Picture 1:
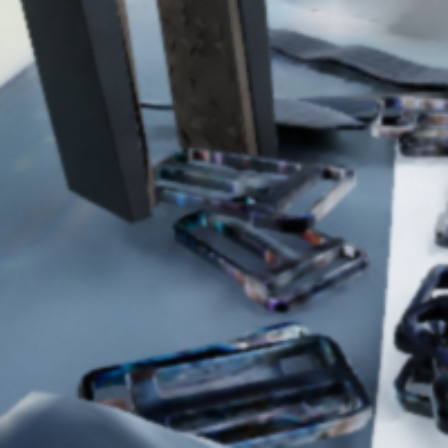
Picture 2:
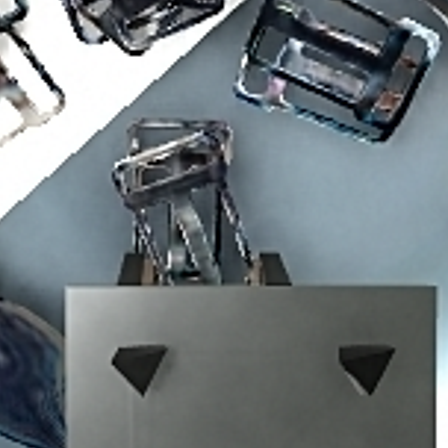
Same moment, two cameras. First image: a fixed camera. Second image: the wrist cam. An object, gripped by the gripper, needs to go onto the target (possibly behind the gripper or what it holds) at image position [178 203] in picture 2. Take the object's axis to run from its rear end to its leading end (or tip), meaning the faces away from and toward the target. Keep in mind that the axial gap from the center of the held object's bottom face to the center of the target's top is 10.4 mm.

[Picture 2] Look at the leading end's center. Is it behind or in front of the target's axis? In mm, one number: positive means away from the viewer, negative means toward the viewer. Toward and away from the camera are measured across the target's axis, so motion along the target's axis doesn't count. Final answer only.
+2.1

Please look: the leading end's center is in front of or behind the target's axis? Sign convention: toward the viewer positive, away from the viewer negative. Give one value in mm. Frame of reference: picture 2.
-2.1

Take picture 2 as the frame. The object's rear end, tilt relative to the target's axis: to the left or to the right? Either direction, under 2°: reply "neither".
neither
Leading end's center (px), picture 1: (240, 189)
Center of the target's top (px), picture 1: (262, 239)
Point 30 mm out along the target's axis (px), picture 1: (252, 80)
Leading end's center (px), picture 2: (192, 227)
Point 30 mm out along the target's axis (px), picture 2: (179, 252)
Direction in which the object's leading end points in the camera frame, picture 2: [-0.02, -0.36, 0.93]
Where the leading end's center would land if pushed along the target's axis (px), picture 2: (190, 211)
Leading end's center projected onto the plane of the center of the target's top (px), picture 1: (244, 241)
